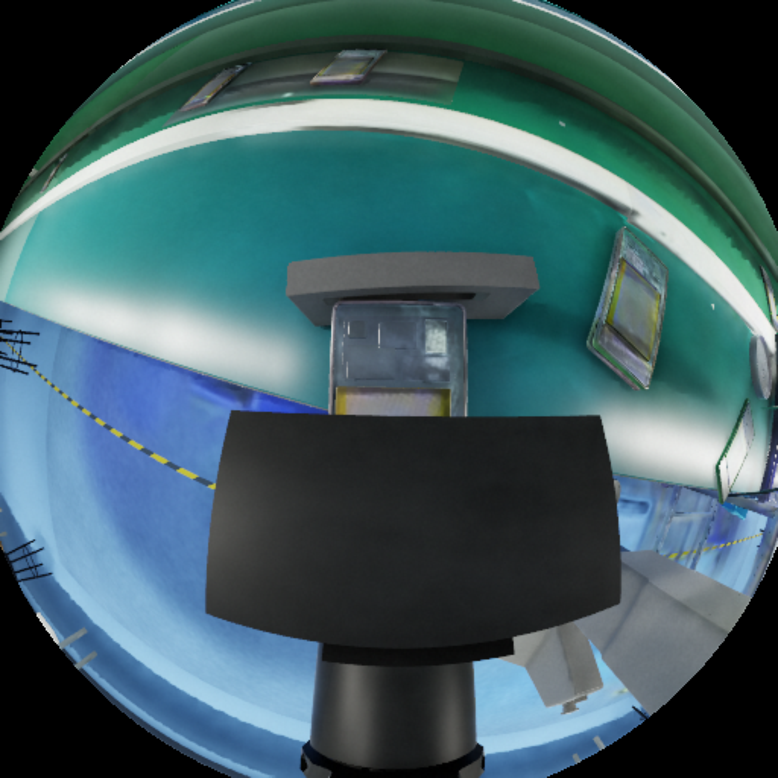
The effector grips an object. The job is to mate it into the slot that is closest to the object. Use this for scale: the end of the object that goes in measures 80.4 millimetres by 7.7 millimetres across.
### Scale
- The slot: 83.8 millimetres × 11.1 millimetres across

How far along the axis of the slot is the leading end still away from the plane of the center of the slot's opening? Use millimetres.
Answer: 2.9 mm
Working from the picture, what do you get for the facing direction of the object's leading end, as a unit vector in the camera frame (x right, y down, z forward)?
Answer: [0.02, -1.00, 0.03]
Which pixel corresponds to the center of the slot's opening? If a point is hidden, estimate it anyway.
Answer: (407, 297)
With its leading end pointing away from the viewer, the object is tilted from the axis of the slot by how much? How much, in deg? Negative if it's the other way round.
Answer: -2
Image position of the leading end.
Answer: (399, 302)
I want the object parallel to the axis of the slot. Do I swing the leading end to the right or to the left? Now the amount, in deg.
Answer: 4° left
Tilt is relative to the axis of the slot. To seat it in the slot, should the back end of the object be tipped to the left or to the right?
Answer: right
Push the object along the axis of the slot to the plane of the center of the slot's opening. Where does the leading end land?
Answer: (399, 297)
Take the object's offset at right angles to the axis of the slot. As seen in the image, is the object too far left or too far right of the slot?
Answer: Too far left
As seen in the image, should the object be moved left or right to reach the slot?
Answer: Right
